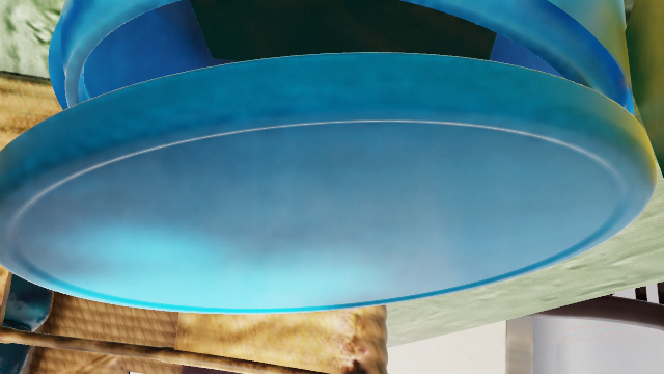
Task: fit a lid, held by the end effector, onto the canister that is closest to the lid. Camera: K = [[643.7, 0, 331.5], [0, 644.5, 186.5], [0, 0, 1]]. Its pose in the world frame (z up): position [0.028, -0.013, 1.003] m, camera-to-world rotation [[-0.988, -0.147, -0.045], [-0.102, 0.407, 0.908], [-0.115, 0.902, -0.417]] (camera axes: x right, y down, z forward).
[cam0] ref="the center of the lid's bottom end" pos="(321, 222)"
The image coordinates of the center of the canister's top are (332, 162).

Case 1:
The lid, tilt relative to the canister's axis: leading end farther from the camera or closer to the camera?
Closer

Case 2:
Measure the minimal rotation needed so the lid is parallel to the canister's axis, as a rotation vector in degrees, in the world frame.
[2, 11, 0]

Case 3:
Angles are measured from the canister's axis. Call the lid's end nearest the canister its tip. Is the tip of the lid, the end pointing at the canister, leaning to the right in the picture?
No

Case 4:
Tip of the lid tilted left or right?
Left

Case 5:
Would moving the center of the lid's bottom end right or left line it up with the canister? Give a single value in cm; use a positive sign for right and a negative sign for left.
0.06

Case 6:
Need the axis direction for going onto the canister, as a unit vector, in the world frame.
[0.00, 0.00, -1.00]

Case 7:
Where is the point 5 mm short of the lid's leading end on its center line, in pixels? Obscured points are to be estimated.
(323, 251)

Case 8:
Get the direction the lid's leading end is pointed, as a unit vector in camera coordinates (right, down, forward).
[-0.08, -0.93, 0.37]

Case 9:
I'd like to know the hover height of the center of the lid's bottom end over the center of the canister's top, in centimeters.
1.16 cm

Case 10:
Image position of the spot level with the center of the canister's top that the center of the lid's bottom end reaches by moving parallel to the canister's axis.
(329, 160)

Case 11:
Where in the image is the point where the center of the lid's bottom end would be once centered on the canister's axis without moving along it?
(324, 223)
